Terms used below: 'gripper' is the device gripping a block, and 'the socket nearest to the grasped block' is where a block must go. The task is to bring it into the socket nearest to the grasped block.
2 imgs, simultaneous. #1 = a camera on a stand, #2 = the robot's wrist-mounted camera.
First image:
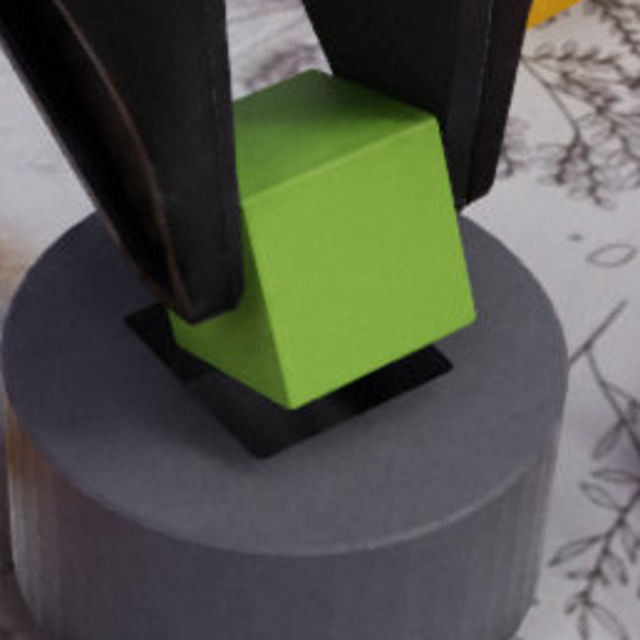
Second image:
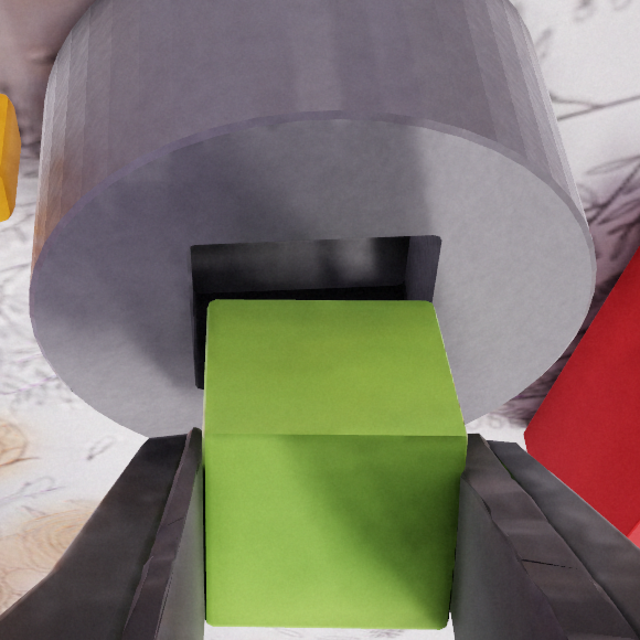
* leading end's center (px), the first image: (325, 335)
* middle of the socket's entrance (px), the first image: (289, 343)
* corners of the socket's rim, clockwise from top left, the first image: (120, 318), (317, 234), (457, 368), (258, 462)
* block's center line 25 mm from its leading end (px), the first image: (278, 129)
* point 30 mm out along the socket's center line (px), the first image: (298, 135)
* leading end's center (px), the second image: (316, 390)
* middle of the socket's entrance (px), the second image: (310, 317)
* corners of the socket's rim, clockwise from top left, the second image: (185, 245), (442, 234), (419, 381), (195, 390)
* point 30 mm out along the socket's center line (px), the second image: (334, 559)
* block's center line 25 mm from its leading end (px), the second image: (330, 537)
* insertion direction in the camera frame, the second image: [-0.02, -0.75, 0.67]
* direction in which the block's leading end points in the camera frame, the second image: [0.03, -0.46, 0.89]
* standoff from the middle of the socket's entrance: 6 mm
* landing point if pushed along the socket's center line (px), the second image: (312, 348)
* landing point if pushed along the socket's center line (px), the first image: (323, 372)
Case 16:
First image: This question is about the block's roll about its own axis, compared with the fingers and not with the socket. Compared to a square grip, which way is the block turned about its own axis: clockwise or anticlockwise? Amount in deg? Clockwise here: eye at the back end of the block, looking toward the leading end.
clockwise, 1°
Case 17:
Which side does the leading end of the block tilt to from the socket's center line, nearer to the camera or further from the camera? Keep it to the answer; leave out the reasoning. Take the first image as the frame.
nearer
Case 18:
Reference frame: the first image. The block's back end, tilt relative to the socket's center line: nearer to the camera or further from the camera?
further
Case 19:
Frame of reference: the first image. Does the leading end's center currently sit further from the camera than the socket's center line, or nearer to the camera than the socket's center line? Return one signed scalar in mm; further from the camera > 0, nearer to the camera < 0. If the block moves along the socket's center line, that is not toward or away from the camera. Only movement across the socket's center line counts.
-5
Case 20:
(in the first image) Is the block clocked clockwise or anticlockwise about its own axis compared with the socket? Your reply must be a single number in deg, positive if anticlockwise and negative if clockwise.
-1
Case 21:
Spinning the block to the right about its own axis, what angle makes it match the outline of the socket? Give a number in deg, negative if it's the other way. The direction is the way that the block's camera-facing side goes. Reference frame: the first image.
1
